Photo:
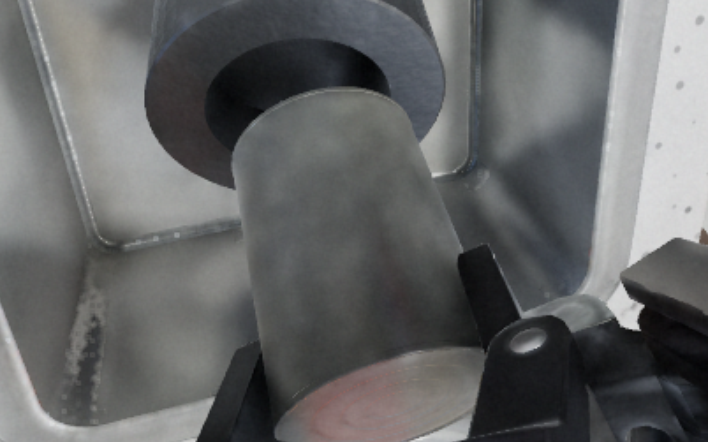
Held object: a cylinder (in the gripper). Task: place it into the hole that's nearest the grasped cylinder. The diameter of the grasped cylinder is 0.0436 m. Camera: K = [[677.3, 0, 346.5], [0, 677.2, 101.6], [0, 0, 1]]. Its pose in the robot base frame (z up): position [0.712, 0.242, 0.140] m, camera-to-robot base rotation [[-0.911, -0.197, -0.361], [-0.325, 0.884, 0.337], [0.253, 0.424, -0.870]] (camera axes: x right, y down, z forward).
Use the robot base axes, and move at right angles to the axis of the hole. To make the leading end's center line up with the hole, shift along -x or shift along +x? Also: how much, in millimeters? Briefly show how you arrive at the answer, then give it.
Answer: Move right ≈ -4.7 mm, along [-0.90, -0.40, 0.15]
Move farther from the camera ≈ -1.8 mm, along [-0.43, 0.84, -0.34]
x: -4.7 × -0.9 + -1.8 × -0.43 = 5.0 mm
=> 5.0 mm +x
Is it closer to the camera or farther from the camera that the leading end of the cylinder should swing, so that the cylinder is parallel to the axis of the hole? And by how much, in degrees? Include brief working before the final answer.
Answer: If it were straight, the cylinder would be seen about 51° from end-on
It's seen about 51° from end-on
Its back end leans 51 - 51 = 0°
=> 0°
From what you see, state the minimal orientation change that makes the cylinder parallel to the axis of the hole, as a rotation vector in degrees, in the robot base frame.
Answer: [-3, 5, -2]
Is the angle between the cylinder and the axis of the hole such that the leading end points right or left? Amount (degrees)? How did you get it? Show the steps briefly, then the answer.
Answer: Leading end at (323, 152)
50 mm back along its center line: (380, 352)
If it were straight, that would be at (350, 359)
The difference has a component of 30.9 px right
At about 5.34 px/mm, that's 30.9 / 5.34 = 5.8 mm
Its back end leans asin(5.8 / 50) = 7° that way, so its leading end points left
=> 7° left
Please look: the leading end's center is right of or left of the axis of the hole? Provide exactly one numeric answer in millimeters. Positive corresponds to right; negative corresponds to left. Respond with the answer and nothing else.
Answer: 4.7
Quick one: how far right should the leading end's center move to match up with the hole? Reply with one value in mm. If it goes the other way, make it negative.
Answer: -4.7
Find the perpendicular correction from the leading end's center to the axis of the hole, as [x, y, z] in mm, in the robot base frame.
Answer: [5.0, 0.4, -0.1]
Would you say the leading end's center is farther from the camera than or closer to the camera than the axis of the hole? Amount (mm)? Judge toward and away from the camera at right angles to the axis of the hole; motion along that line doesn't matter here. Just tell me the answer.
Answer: 1.8 mm farther
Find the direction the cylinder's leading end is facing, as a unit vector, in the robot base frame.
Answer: [0.11, -0.31, -0.94]
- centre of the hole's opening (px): (299, 108)
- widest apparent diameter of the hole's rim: 187 px
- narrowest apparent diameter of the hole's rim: 127 px
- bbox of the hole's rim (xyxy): [204, 38, 391, 167]
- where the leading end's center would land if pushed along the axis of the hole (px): (318, 111)
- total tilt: 7°
